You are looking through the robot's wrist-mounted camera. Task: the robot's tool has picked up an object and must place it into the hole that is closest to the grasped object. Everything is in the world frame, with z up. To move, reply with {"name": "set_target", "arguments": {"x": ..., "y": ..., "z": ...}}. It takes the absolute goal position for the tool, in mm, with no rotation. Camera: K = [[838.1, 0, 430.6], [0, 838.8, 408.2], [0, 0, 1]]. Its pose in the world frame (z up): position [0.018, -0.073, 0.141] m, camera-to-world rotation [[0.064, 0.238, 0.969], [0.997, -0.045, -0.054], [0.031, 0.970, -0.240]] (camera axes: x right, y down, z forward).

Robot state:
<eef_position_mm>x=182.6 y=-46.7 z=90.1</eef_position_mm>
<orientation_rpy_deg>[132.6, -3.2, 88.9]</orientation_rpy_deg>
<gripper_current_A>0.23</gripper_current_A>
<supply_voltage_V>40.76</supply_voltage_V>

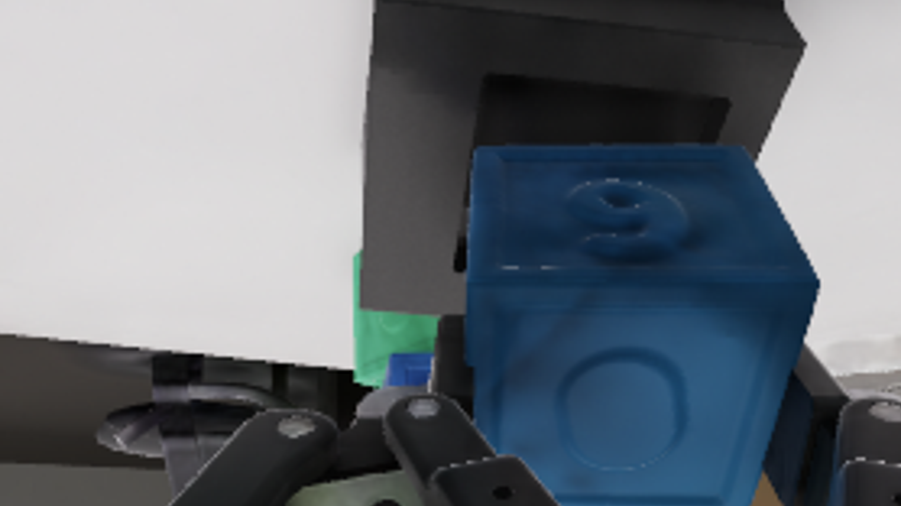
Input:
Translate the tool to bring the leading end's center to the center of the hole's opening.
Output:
{"name": "set_target", "arguments": {"x": 195.8, "y": -46.8, "z": 66.6}}

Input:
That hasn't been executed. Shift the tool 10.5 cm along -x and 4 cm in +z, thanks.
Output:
{"name": "set_target", "arguments": {"x": 77.6, "y": -46.7, "z": 130.1}}
